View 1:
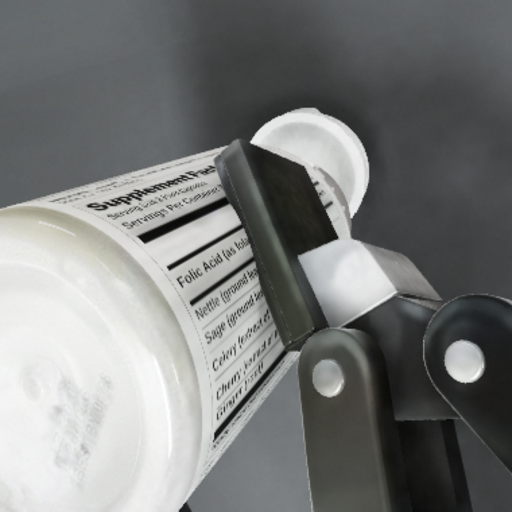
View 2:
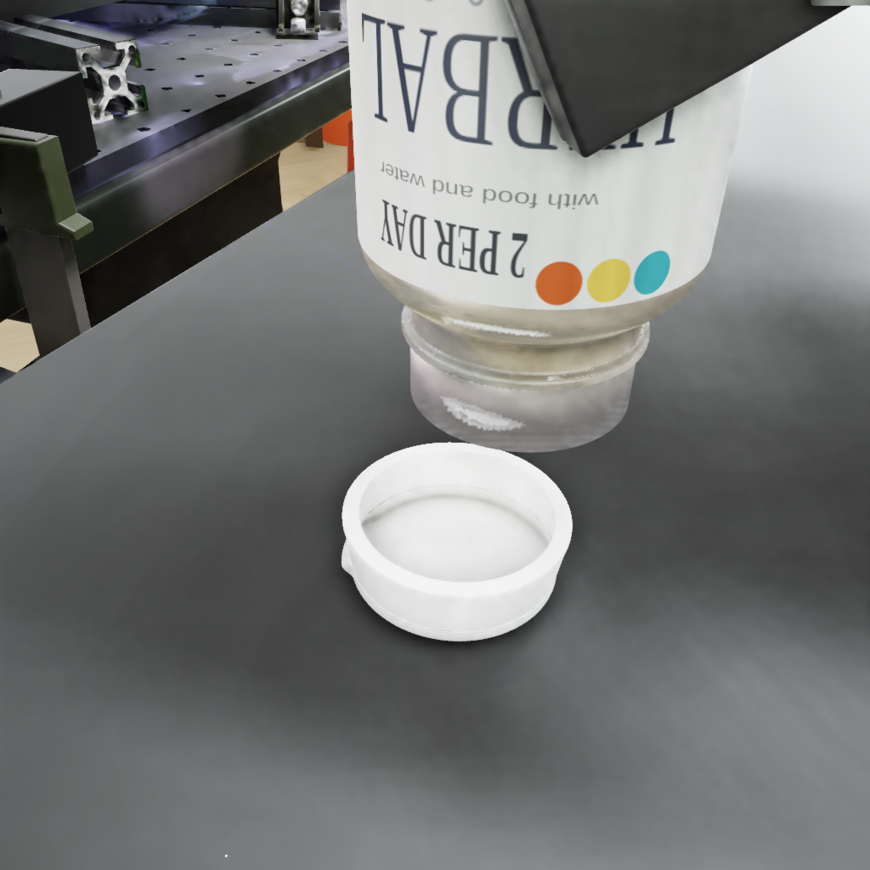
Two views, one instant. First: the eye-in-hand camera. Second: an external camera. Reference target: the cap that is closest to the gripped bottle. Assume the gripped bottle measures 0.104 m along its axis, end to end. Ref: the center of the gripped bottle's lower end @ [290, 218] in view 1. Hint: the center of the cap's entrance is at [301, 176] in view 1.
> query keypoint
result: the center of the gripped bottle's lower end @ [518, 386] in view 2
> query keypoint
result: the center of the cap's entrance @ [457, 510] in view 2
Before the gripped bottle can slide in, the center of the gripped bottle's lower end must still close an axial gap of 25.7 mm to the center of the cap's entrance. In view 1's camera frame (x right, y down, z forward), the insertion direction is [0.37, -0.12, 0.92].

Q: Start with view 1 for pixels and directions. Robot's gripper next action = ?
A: Move the gripped bottle 5 mm left and 7 mm toward the top of the picture. Then guide it straight in.
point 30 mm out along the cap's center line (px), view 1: [268, 196]
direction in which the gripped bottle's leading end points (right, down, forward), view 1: [0.39, -0.09, 0.92]
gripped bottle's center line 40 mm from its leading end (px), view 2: [539, 134]
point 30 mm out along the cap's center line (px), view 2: [468, 367]
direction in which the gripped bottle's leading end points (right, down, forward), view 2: [-0.01, 0.81, 0.59]
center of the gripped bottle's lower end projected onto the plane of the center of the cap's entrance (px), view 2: [504, 506]
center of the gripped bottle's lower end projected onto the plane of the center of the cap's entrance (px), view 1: [316, 198]
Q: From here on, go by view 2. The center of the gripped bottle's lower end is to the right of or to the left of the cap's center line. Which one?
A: right
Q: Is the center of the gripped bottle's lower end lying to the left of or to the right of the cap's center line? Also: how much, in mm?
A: right, 8 mm
